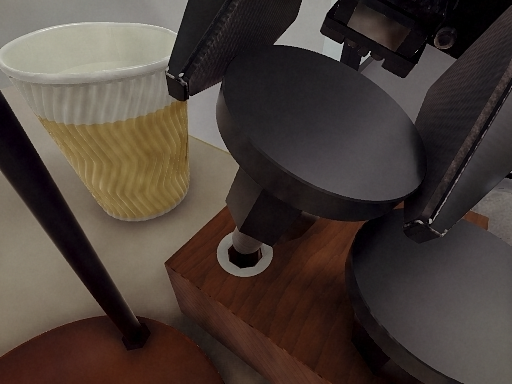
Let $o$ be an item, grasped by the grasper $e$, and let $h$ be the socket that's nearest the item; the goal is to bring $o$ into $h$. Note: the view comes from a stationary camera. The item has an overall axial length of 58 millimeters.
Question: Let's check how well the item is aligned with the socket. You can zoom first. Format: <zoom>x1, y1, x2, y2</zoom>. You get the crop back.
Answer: <zoom>110, 160, 300, 350</zoom>
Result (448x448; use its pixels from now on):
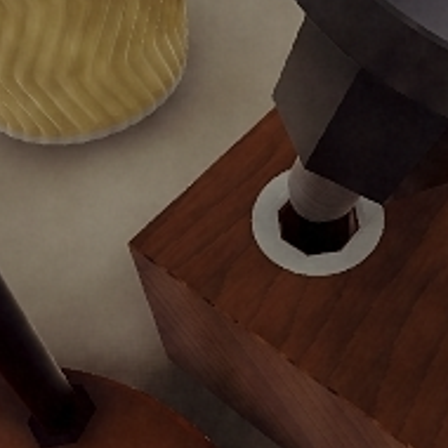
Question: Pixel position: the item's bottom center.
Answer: (314, 198)
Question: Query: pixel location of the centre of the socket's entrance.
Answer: (318, 215)
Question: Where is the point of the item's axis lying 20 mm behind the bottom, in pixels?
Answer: (360, 128)
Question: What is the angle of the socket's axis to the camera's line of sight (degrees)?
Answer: 35
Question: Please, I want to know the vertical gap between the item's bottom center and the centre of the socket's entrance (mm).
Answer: 7
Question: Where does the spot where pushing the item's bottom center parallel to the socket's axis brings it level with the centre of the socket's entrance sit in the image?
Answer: (315, 225)
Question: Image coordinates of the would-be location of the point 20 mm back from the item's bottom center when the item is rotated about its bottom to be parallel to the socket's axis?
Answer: (314, 100)
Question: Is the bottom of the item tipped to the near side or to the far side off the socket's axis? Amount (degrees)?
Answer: 11° to the far side
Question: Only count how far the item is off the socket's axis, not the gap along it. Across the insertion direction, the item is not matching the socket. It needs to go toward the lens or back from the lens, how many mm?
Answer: Back from the lens, 2 mm.
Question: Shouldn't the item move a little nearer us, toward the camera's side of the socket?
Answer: No
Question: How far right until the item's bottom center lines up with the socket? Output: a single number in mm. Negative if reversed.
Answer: 0
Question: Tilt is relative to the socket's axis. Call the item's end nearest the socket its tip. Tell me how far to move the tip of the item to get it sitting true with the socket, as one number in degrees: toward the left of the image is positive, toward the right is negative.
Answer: -16°
